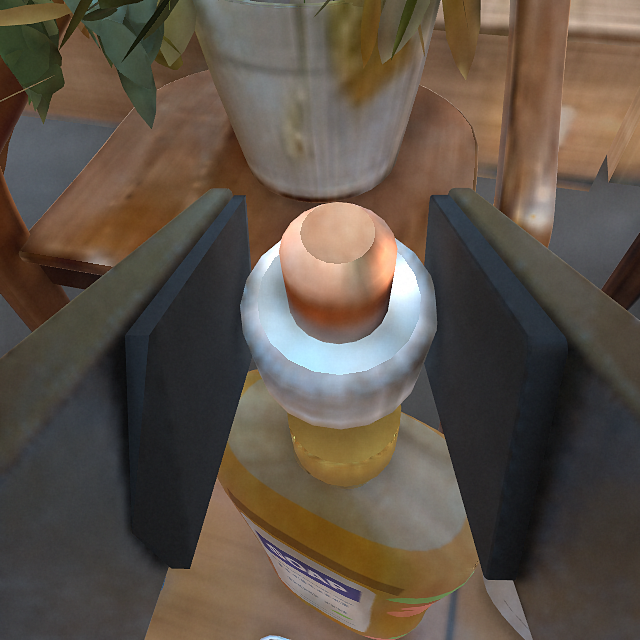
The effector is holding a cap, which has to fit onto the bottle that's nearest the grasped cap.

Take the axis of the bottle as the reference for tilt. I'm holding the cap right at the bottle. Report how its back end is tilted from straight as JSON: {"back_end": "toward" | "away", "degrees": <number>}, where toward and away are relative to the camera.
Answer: {"back_end": "toward", "degrees": 9}

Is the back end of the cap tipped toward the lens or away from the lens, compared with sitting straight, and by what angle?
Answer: Toward the lens, 9°

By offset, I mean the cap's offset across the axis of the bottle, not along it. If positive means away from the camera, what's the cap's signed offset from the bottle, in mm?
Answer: +2 mm

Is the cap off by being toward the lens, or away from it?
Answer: Away from the lens, 2 mm.

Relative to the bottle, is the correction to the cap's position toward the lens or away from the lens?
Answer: Toward the lens
